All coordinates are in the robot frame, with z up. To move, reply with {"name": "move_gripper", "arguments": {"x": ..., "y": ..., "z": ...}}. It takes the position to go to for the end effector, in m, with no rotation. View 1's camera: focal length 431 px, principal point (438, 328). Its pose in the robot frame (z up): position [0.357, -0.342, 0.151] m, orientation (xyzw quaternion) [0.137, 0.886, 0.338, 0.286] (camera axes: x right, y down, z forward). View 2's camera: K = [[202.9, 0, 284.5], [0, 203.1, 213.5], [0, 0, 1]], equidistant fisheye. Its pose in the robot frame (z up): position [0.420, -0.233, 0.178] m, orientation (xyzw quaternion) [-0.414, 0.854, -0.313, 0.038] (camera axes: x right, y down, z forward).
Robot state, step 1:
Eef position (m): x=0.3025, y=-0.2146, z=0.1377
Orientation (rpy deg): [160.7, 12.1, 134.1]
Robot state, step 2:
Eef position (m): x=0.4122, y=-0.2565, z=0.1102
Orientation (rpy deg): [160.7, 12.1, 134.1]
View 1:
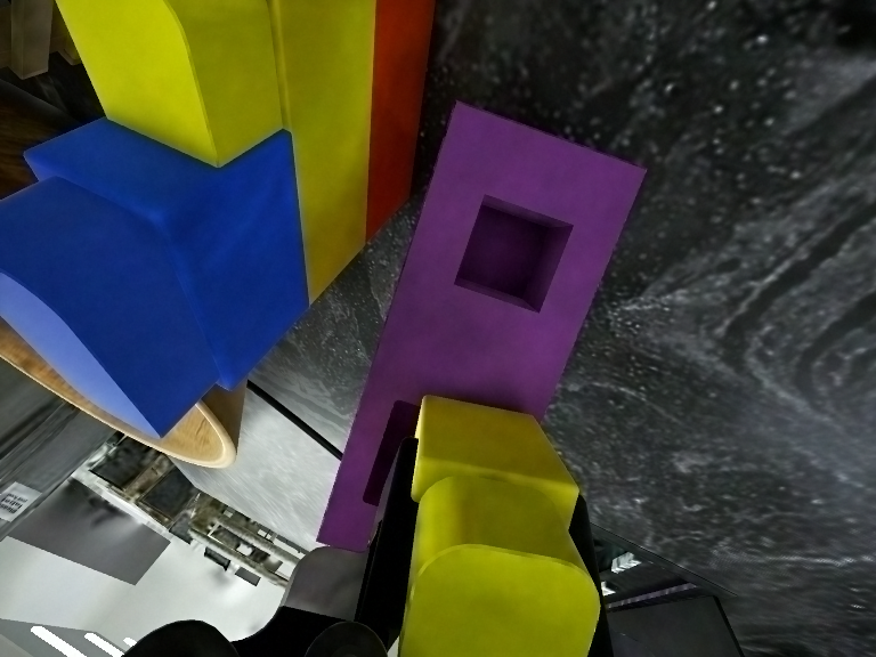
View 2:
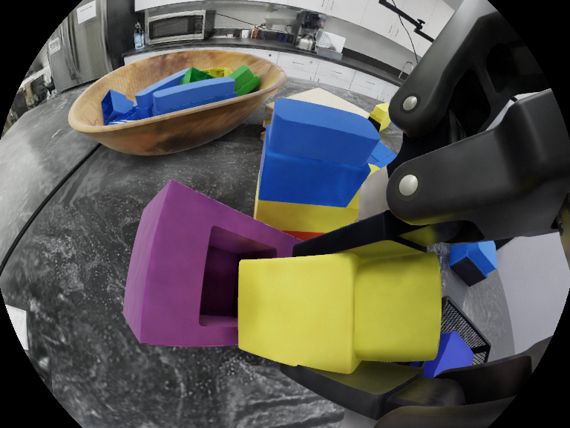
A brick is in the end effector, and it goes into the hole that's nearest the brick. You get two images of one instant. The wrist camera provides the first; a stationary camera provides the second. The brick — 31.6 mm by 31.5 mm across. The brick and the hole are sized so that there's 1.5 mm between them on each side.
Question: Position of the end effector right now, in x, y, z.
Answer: x=0.4122, y=-0.2565, z=0.1102
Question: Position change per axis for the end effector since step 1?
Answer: x=0.1097, y=-0.0419, z=-0.0275
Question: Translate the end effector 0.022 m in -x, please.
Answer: {"name": "move_gripper", "arguments": {"x": 0.3902, "y": -0.2565, "z": 0.1102}}
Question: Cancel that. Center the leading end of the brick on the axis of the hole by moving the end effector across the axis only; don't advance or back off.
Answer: {"name": "move_gripper", "arguments": {"x": 0.4212, "y": -0.2552, "z": 0.1175}}
